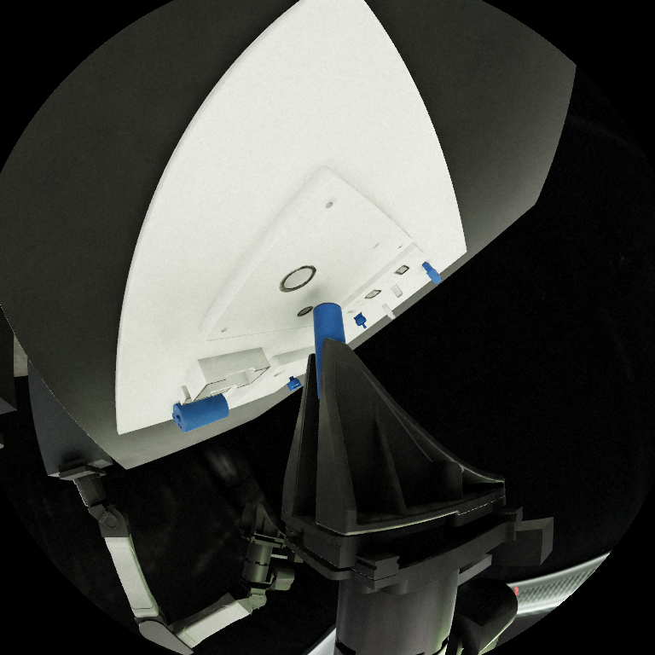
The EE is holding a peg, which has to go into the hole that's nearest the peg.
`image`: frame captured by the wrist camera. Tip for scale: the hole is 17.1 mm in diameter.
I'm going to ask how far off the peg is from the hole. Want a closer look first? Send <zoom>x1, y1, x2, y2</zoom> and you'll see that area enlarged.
<zoom>270, 230, 390, 350</zoom>
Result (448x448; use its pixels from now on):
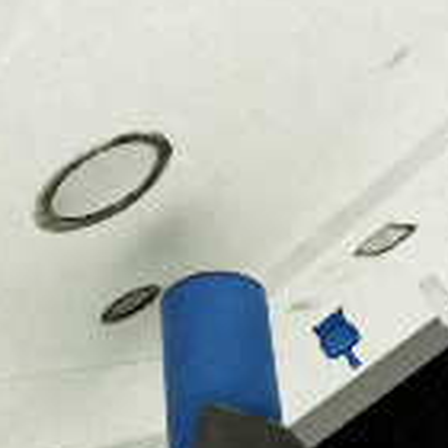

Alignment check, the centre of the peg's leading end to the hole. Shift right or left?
Left

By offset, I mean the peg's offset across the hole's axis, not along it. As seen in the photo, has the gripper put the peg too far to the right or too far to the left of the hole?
It has put it too far to the right.

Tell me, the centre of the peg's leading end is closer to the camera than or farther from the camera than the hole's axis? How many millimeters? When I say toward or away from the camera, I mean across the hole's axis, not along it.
Farther, 10 mm

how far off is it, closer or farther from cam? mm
farther, 10 mm

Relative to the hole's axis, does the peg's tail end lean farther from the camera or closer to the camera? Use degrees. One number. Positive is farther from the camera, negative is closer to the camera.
-19

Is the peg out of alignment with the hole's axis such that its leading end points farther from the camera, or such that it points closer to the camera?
Farther

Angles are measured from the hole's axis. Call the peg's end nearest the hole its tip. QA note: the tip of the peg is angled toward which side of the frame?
Right

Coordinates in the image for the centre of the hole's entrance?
(105, 183)

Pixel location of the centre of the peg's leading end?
(213, 300)

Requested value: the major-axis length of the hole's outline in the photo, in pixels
121 px

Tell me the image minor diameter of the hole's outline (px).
55 px

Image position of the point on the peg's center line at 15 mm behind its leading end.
(221, 390)

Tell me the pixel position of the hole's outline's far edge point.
(119, 205)

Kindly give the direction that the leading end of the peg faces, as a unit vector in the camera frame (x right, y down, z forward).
[-0.08, -0.86, 0.50]

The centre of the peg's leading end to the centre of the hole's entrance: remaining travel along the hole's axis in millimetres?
20 mm

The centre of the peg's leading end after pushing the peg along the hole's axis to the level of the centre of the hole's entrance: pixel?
(146, 192)
